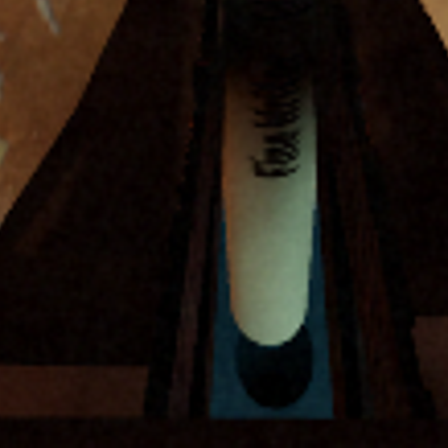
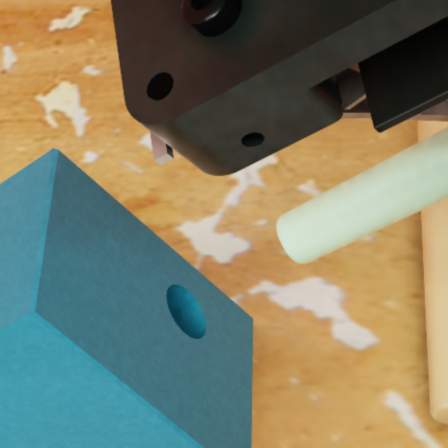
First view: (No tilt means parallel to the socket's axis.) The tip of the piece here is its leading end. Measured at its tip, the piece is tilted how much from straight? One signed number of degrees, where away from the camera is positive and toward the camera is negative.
-4°
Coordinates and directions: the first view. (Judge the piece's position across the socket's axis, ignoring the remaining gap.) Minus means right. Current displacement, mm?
1 mm
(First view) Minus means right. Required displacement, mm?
-1 mm
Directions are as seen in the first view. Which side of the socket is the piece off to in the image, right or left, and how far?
Left, 1 mm
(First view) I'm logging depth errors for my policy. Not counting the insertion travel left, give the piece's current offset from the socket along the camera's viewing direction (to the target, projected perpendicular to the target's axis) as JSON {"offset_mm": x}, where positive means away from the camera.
{"offset_mm": -2}
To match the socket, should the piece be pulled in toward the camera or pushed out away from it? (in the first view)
Pushed out
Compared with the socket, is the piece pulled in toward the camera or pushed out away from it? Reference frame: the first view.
Pulled in
